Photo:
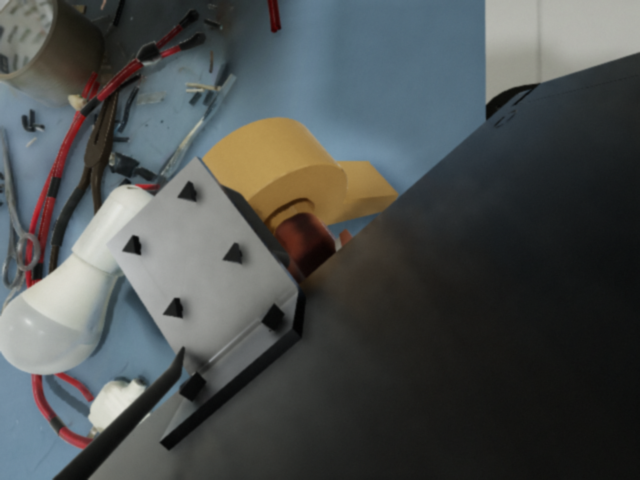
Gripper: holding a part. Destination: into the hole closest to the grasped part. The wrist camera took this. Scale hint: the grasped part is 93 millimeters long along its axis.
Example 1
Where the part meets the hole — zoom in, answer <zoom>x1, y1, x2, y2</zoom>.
<zoom>200, 170, 330, 300</zoom>
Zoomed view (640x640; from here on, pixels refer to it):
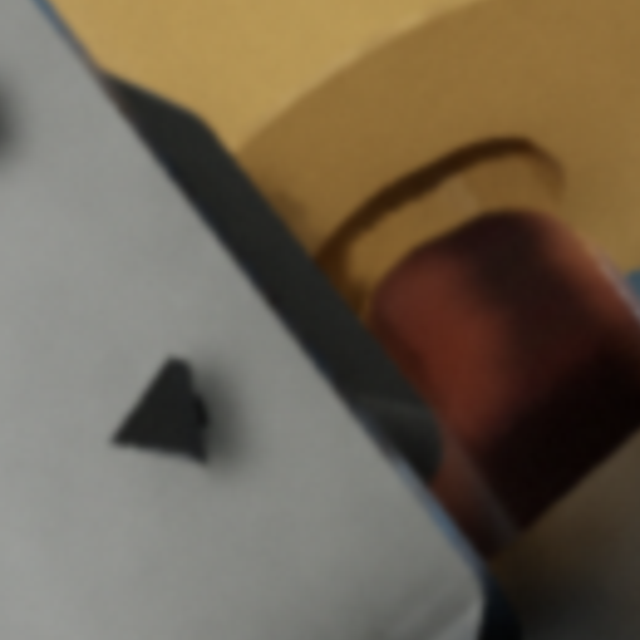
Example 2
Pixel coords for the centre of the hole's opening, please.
(429, 255)
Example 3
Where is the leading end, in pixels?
(448, 286)
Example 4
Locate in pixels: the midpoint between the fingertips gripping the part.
(622, 523)
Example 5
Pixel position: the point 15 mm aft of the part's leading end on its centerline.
(534, 406)
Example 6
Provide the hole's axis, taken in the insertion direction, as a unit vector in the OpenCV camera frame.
[-0.56, -0.73, 0.39]
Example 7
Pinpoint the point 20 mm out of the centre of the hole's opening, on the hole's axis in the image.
(554, 424)
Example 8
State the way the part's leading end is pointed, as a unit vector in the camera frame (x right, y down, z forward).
[-0.53, -0.71, 0.46]
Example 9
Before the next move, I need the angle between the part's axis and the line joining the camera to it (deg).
59
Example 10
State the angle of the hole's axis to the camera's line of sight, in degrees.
62
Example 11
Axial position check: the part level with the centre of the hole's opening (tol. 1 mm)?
Yes
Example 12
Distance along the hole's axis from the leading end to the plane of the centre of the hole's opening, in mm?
0.8 mm
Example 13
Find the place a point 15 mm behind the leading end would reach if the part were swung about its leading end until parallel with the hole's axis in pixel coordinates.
(539, 409)
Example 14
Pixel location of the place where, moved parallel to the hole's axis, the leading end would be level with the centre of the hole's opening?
(443, 280)
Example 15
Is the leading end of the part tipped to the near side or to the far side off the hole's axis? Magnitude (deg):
4° to the far side
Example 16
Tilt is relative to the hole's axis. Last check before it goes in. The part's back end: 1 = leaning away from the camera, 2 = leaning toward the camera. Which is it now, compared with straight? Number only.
2
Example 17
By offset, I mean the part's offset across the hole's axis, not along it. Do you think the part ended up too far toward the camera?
No
